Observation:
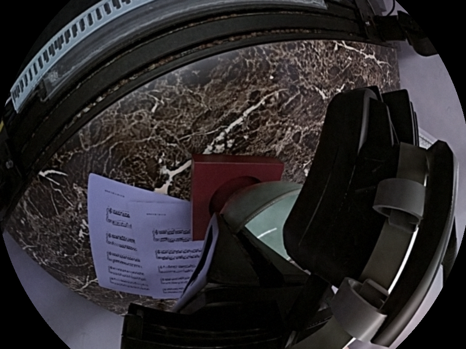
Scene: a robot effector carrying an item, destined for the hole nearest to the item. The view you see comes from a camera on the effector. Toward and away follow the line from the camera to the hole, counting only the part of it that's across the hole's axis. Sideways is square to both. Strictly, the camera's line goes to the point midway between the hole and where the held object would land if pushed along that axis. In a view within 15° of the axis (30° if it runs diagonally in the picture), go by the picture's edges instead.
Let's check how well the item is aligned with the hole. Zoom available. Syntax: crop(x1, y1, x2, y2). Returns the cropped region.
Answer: crop(170, 120, 320, 270)
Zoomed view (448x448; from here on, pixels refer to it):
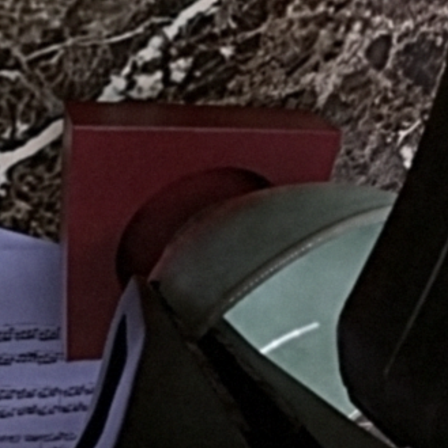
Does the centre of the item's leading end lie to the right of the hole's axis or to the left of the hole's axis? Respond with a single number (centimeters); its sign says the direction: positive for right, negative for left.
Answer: 0.39
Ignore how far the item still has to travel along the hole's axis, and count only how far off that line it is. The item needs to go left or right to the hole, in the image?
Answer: Left
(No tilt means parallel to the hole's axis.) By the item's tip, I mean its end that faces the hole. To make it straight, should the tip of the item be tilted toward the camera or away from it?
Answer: The tip should be tilted 4° away from the camera.
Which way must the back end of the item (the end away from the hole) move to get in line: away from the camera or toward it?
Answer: Toward it
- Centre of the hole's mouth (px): (207, 253)
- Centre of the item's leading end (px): (225, 261)
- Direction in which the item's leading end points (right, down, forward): [-0.40, -0.44, 0.81]
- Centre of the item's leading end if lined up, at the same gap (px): (217, 269)
